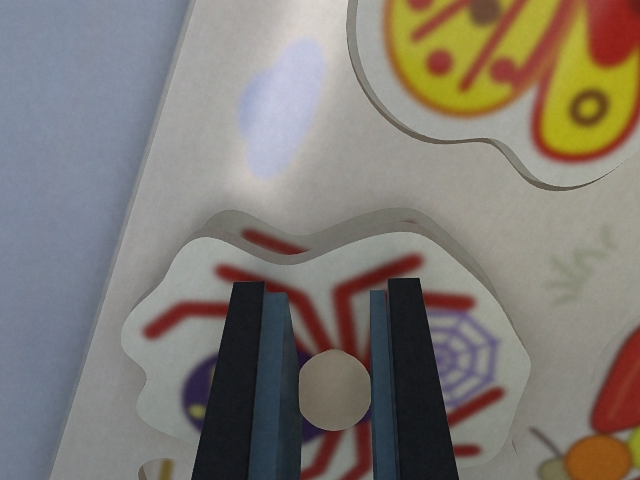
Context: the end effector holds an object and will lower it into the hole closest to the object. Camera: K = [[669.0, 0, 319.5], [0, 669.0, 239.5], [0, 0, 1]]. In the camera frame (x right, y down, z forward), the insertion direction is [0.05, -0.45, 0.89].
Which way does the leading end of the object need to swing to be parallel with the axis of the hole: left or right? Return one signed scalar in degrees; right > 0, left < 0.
1
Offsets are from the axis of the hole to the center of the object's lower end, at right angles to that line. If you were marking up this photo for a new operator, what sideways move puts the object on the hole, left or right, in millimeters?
Right, 0.7 mm
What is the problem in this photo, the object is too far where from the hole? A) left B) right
A
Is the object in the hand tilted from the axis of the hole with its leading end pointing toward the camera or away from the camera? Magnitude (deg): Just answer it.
0°
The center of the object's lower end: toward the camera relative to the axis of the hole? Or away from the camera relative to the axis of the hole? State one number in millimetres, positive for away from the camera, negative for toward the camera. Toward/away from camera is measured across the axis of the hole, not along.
-3.4
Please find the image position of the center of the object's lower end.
(323, 371)
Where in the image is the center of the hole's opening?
(329, 342)
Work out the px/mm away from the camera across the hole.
4.3
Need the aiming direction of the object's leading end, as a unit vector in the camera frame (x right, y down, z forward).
[0.04, -0.46, 0.89]
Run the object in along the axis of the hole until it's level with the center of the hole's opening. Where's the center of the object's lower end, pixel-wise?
(326, 328)
